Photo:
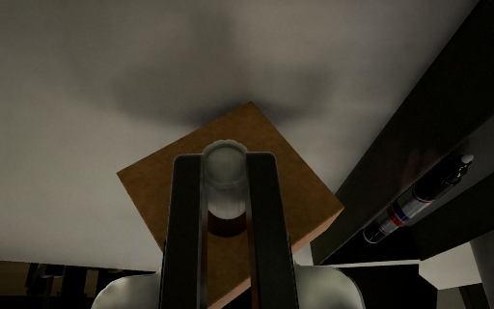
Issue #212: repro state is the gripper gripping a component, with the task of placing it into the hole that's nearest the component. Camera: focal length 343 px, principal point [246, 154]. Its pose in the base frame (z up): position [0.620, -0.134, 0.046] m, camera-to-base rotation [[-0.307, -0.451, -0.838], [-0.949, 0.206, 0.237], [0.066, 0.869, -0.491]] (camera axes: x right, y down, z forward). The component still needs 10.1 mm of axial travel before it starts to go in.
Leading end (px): [227, 197]
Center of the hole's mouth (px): [226, 209]
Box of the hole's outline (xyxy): [197, 183, 254, 237]
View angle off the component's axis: 16.7 deg
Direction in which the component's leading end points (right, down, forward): [-0.04, 0.40, 0.91]
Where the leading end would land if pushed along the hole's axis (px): [227, 208]
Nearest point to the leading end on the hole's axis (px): [226, 197]
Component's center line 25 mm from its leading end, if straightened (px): [227, 158]

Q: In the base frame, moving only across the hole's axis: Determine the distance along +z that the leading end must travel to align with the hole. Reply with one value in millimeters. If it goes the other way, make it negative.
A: 0.1

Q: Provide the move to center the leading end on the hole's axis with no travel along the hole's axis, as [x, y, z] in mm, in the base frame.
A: [0.2, 0.5, 0.1]

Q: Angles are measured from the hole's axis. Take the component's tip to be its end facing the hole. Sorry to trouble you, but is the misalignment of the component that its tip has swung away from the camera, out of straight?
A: Yes

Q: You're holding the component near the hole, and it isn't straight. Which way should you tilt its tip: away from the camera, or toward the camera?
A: toward
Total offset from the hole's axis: 0.5 mm
